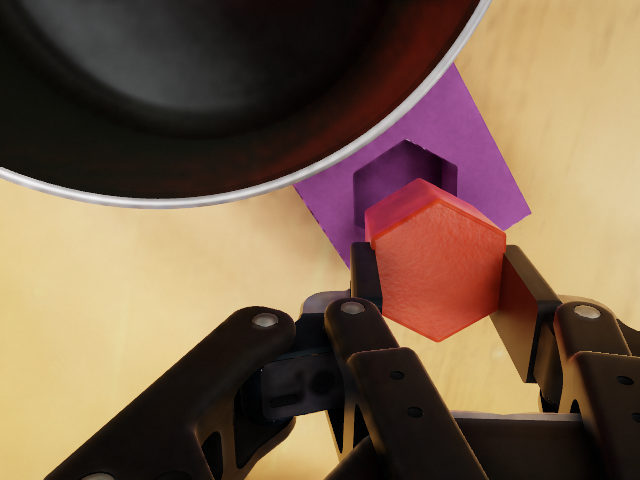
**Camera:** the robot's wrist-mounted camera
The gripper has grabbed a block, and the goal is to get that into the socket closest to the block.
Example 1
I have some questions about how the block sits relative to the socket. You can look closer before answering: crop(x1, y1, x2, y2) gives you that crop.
crop(300, 70, 580, 350)
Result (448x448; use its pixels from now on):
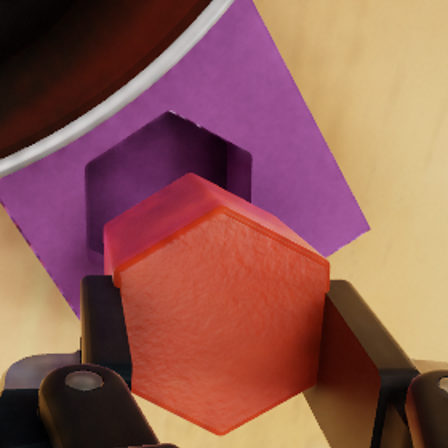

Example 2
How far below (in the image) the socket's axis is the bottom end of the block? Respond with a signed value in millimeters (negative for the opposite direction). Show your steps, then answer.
Leading end at x=189, y=268, socket at x=169, y=207
Gap along the axis ≈ 10.3 mm
Pushed straight in, it lands at x=176, y=255
Its miss has a component of 48.0 px toward the bottom of the picture
Scale that way ≈ 4.31 px/mm
Offset = 48.0 / 4.31 = 11.1 mm
Final answer: 11.1

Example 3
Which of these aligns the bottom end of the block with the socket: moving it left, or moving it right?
left

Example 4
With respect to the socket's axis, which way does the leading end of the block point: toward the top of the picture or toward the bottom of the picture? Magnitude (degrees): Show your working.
Leading end at x=189, y=268
30 mm back along its center line: x=212, y=309
If it were straight, that would be at x=237, y=316
The difference has a component of 7.2 px toward the top of the picture
At about 5.13 px/mm, that's 7.2 / 5.13 = 1.4 mm
Its back end leans asin(1.4 / 30) = 3° that way, so its leading end points toward the bottom of the picture
Final answer: down, 3 degrees
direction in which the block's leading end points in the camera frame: [0.03, -0.25, 0.97]
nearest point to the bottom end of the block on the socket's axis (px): x=182, y=218
